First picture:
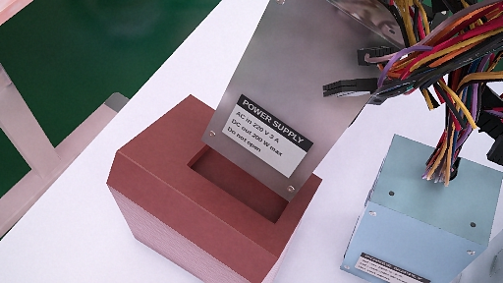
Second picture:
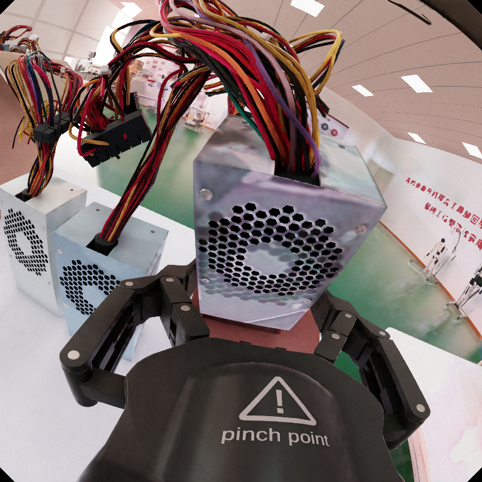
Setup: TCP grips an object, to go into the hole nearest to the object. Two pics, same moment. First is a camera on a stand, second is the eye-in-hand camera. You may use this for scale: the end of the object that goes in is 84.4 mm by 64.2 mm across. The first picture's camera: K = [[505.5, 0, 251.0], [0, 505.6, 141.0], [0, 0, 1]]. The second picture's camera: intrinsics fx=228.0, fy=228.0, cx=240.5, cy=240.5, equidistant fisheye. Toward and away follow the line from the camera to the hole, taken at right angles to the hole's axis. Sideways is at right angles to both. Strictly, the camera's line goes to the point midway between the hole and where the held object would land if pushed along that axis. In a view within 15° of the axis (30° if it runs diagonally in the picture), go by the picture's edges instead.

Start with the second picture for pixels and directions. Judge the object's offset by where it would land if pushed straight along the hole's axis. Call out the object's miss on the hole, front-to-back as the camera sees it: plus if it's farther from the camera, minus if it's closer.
-4 mm

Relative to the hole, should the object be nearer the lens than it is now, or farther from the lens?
Farther

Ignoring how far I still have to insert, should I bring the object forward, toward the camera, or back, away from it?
I should bring it back.

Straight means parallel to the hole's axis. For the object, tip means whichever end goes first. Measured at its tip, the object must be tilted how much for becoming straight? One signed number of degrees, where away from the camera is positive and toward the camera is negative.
+4°

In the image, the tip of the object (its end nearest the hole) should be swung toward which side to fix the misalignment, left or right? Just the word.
left

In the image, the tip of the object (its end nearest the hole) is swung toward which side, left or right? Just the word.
right
